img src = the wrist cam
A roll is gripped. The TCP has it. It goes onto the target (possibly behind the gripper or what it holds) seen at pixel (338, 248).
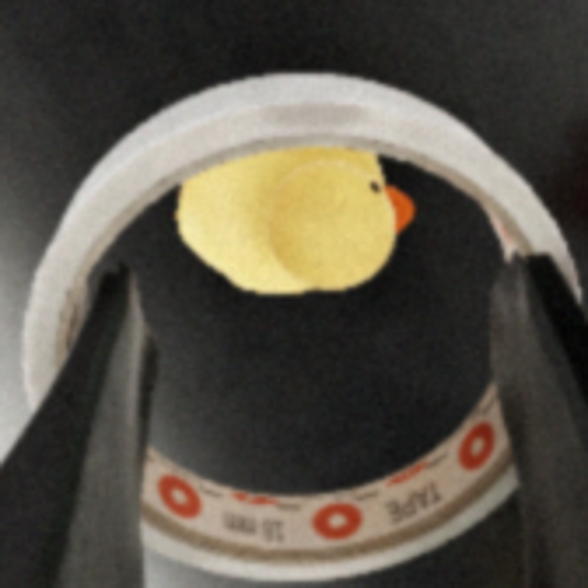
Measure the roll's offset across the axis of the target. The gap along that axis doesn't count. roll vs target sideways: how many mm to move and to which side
10 mm, right

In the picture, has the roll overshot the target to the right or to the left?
It has overshot to the left.

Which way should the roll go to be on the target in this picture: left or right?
right

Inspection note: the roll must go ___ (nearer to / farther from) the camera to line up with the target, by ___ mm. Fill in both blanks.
Nearer to, 3 mm

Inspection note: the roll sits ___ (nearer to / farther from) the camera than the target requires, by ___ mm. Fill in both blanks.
Farther from, 3 mm

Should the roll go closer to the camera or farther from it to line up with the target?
Closer
